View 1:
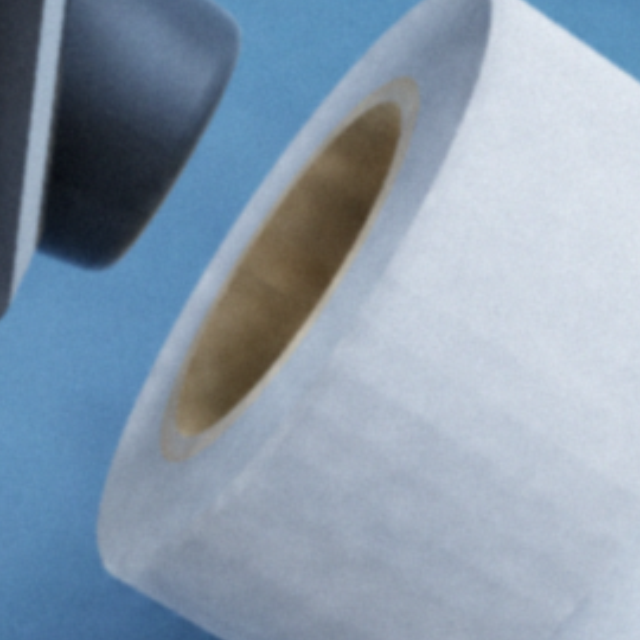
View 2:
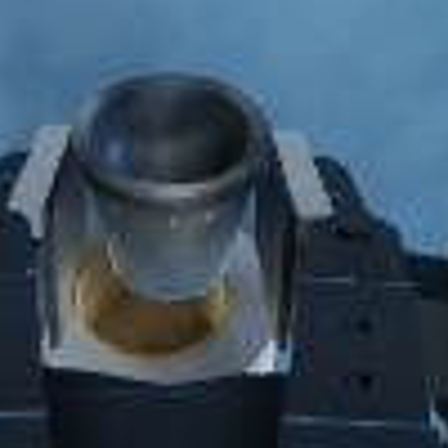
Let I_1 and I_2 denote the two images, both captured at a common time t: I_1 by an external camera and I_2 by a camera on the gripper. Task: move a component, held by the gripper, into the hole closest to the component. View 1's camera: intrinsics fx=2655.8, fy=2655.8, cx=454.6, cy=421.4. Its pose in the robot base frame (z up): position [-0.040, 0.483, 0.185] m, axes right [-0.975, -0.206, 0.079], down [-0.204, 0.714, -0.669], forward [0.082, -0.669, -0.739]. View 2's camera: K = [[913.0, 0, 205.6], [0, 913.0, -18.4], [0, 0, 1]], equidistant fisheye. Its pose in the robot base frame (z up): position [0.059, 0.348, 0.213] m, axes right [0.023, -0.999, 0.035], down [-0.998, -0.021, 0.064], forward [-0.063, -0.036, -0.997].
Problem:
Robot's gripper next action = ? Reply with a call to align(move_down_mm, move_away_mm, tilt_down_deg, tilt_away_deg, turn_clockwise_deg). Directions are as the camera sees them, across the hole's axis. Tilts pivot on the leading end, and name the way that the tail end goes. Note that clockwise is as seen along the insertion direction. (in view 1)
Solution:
align(2.5, -2.6, -3, -3, 0)
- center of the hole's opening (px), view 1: [286, 267]
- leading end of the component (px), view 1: [175, 153]
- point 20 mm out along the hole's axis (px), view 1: [46, 113]
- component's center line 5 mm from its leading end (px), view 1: [114, 117]
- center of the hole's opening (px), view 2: [150, 295]
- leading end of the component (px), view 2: [169, 261]
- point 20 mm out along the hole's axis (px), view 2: [149, 227]
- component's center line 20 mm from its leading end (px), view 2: [171, 180]
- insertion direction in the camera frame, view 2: [-0.04, 0.83, 0.55]
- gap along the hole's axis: 11 mm
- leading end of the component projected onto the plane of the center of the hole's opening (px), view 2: [169, 295]
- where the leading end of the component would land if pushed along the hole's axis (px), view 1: [298, 233]
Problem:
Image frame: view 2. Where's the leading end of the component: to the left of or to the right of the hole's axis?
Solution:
right
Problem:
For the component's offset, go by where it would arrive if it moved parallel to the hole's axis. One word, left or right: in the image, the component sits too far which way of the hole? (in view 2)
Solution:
right
